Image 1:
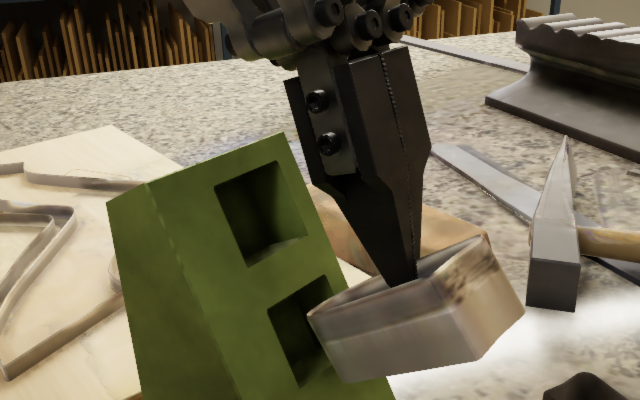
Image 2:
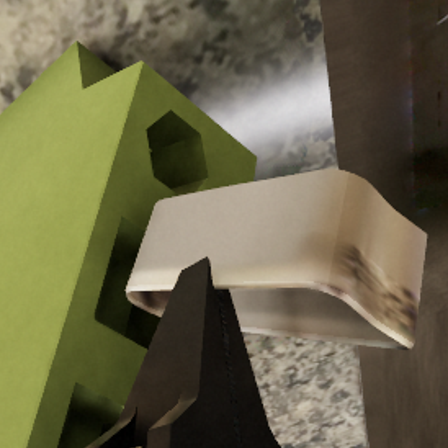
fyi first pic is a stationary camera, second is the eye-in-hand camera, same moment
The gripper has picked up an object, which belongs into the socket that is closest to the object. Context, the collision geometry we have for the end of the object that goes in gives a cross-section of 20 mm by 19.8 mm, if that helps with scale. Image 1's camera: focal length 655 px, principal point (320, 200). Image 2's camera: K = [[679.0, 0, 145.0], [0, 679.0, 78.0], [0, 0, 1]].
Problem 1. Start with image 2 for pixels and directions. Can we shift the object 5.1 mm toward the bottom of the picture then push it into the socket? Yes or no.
No. Swing the object's back end 7° toward the top of the picture and 6° to the far side, pivoting on its leading end. Then make that move, and guide it straight in.

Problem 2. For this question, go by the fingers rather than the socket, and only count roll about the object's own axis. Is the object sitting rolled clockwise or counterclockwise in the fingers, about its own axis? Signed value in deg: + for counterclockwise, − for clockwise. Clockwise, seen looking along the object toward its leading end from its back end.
-1

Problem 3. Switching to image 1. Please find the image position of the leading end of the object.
(331, 338)

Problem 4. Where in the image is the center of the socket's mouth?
(312, 329)

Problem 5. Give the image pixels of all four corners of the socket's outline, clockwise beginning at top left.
(265, 310), (325, 273), (355, 346), (299, 389)

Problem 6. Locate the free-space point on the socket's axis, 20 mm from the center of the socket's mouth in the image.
(362, 324)

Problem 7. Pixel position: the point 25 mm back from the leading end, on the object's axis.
(391, 319)

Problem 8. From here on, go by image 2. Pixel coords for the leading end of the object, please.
(151, 262)

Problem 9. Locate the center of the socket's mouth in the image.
(146, 288)

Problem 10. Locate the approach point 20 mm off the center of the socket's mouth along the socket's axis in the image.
(216, 276)

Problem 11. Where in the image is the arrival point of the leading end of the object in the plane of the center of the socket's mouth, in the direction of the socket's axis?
(142, 264)

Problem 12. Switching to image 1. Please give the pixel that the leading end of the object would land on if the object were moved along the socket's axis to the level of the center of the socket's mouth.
(325, 338)
